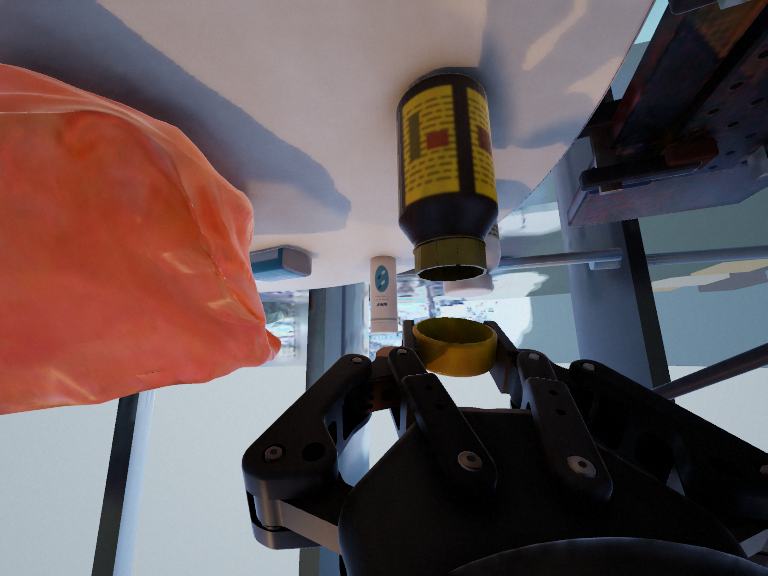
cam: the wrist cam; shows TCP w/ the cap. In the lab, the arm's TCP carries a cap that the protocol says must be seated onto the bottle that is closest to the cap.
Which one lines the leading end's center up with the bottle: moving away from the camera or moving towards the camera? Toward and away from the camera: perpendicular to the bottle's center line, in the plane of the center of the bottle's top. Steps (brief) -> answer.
Leading end at (453, 328), bottle at (450, 274)
Gap along the axis ≈ 27.3 mm
Pushed straight on, it lands at (450, 276)
Its miss has a component of 1.7 px away from the camera
Scale that way ≈ 0.45 px/mm
Offset = 1.7 / 0.45 = 3.8 mm
Answer: towards
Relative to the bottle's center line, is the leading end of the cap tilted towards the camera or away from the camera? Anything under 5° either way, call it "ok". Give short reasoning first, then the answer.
If it were straight, the cap would be seen about 87° from end-on
It's seen about 110° from end-on
Its back end leans 110 - 87 = 23° away from the camera, so its leading end points towards the camera
Answer: towards
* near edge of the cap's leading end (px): (452, 344)
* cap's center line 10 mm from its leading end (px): (452, 346)
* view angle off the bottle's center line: 76°
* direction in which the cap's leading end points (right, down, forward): [0.01, -0.98, -0.22]
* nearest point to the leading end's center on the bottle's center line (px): (453, 327)
